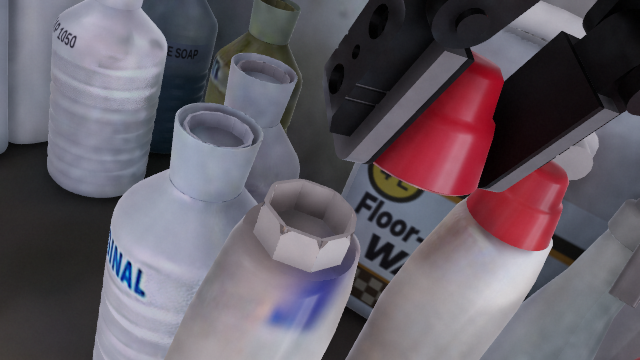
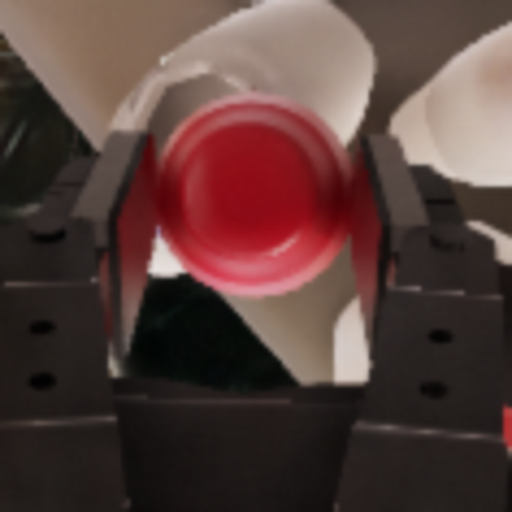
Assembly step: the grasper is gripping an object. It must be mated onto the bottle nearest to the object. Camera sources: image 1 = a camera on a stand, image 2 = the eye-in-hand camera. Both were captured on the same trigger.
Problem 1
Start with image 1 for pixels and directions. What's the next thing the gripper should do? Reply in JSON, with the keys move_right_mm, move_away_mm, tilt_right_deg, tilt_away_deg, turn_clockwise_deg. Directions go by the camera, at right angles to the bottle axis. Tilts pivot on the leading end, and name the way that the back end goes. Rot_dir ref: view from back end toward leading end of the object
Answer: {"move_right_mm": -18.8, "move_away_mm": 1.7, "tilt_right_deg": -1, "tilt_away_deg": -5, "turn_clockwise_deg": 0}
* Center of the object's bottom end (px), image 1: (411, 157)
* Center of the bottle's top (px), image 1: (311, 207)
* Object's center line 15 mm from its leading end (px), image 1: (439, 104)
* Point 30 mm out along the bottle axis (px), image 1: (347, 117)
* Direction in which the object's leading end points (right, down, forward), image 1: [-0.36, 0.82, 0.45]
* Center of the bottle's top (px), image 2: (195, 129)
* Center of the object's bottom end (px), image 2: (254, 194)
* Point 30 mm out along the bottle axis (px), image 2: (168, 124)
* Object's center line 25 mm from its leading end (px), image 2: (248, 192)
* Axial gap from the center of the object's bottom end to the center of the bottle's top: 27.8 mm
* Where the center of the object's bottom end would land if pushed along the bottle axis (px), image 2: (267, 189)
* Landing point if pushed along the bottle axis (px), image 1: (370, 238)
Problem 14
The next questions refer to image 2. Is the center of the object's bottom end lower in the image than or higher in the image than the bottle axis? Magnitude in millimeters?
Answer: Lower, 12.0 mm
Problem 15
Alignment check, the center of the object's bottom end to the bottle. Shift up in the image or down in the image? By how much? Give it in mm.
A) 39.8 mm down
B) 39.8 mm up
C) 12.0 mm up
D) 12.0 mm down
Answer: C
